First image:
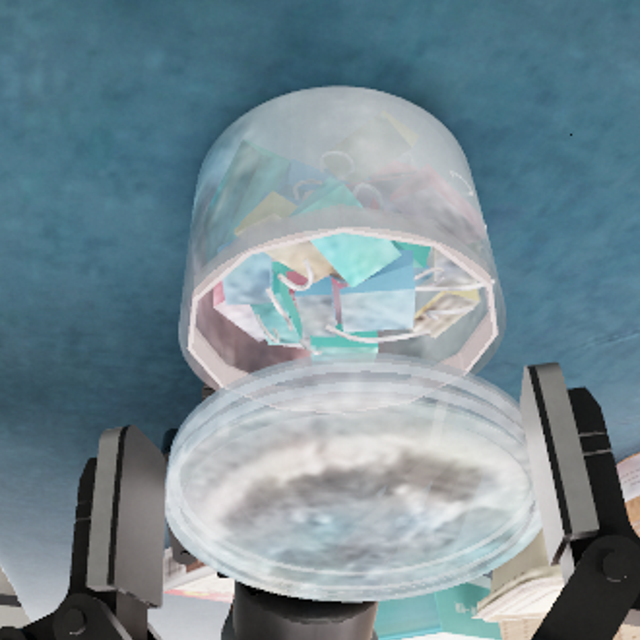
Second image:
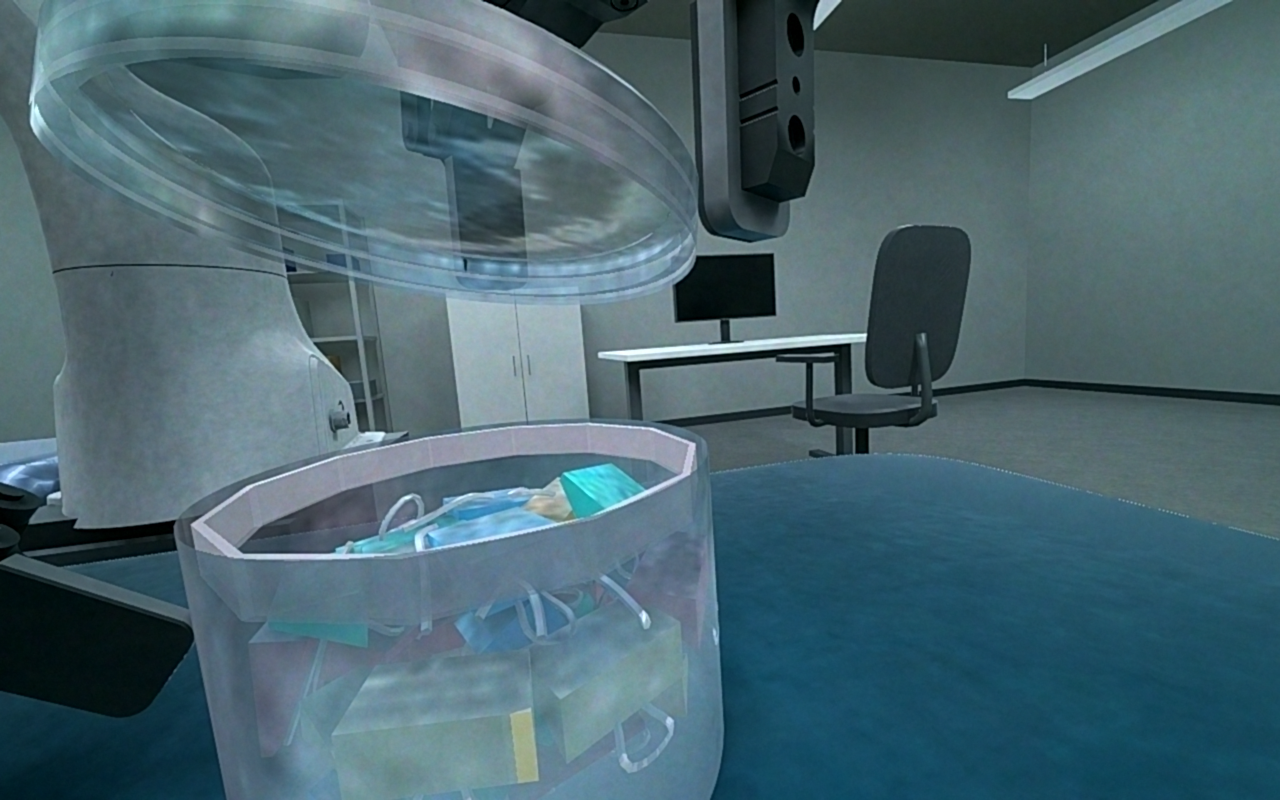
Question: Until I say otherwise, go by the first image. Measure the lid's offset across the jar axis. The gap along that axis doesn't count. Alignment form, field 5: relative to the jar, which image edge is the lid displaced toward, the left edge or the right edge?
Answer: Right edge
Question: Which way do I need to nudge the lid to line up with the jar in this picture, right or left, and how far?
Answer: Left, 1.2 mm
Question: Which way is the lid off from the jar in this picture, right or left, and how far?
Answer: Right, 1.2 mm
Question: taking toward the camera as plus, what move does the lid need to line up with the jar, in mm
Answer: +4.2 mm
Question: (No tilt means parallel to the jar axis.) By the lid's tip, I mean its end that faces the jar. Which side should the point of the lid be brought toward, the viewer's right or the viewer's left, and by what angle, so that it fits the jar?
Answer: The viewer's left, 2°
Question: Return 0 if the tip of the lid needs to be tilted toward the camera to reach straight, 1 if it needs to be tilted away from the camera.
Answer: 0
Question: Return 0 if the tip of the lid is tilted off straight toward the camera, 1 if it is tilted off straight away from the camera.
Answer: 1
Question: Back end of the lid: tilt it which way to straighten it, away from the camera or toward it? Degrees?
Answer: Away from the camera, 12°
